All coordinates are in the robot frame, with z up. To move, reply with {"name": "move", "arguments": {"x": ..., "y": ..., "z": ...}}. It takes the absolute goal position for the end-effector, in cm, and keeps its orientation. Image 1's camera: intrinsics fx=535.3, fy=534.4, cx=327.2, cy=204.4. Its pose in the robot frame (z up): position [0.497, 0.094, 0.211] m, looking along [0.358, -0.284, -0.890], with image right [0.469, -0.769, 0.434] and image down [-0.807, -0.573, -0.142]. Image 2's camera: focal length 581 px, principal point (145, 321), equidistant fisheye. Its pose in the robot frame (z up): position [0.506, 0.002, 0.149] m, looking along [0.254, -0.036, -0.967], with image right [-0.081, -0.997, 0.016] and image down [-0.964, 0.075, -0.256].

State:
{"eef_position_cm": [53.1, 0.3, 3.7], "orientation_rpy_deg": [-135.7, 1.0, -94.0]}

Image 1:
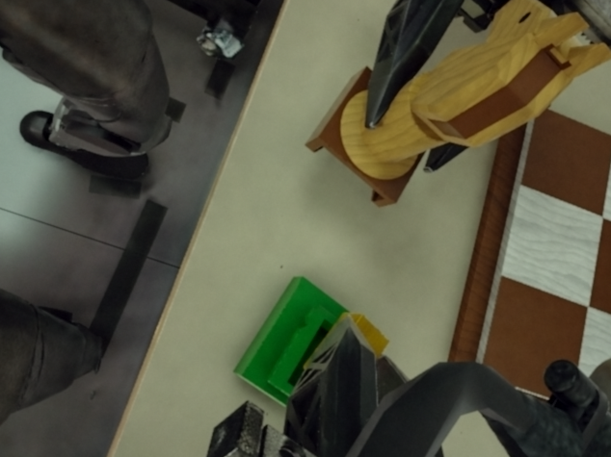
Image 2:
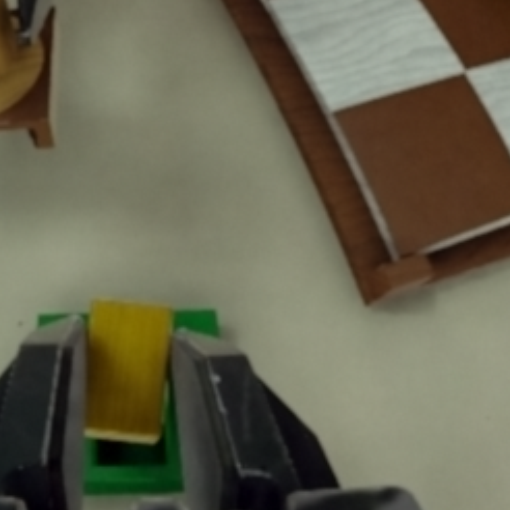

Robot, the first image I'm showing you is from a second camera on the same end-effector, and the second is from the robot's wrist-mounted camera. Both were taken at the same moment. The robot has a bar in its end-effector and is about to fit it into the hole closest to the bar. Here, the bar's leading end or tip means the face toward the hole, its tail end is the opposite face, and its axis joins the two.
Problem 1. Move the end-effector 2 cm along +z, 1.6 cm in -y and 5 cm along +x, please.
{"name": "move", "arguments": {"x": 58.1, "y": -1.3, "z": 5.7}}
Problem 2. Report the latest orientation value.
[-135.7, 1.0, -94.0]
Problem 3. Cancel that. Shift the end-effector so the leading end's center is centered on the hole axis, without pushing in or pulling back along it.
{"name": "move", "arguments": {"x": 52.6, "y": 0.3, "z": 3.7}}
